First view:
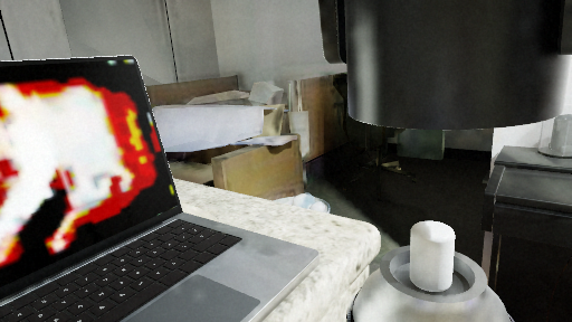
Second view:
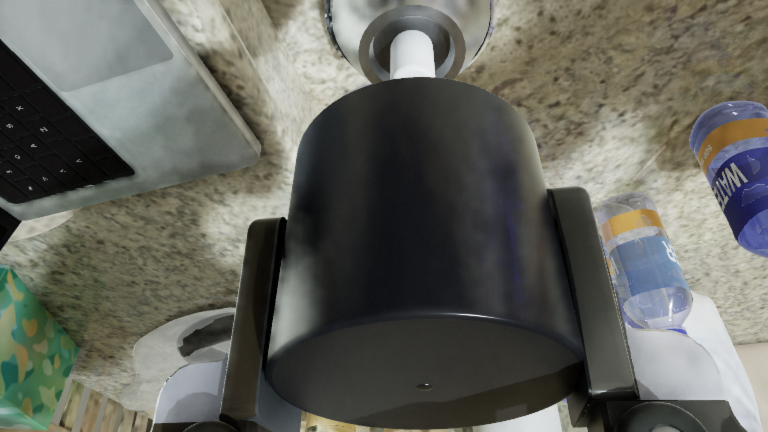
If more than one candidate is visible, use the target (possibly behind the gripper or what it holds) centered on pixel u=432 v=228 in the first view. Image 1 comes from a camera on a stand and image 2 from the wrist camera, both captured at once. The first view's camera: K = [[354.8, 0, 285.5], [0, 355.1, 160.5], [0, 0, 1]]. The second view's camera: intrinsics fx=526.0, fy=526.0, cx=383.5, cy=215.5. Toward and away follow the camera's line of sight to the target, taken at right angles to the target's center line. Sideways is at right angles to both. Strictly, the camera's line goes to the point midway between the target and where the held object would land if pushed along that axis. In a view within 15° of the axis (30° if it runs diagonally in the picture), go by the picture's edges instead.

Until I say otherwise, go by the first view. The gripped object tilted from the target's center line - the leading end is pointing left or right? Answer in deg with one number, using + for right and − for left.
0
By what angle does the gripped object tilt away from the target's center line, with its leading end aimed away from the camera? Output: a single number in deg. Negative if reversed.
1
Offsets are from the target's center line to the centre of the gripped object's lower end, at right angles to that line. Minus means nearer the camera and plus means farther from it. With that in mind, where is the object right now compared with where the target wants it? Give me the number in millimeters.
+3.3 mm
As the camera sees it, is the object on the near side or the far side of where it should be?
the far side
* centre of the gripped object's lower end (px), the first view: (444, 108)
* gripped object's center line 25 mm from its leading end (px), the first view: (448, 9)
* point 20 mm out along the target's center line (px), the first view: (435, 162)
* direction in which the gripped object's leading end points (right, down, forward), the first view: [0.09, 0.95, 0.30]
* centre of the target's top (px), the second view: (412, 86)
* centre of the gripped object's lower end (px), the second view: (415, 172)
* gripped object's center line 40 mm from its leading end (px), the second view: (422, 347)
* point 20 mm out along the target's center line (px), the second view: (414, 139)
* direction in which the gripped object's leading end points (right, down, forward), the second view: [0.01, -0.80, 0.60]
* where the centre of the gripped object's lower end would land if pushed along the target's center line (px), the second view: (412, 74)
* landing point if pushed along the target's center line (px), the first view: (438, 223)
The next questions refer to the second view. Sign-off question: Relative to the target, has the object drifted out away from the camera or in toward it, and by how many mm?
In toward the camera, 3.8 mm
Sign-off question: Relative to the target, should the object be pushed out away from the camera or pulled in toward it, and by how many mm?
Out away from the camera, 3.8 mm
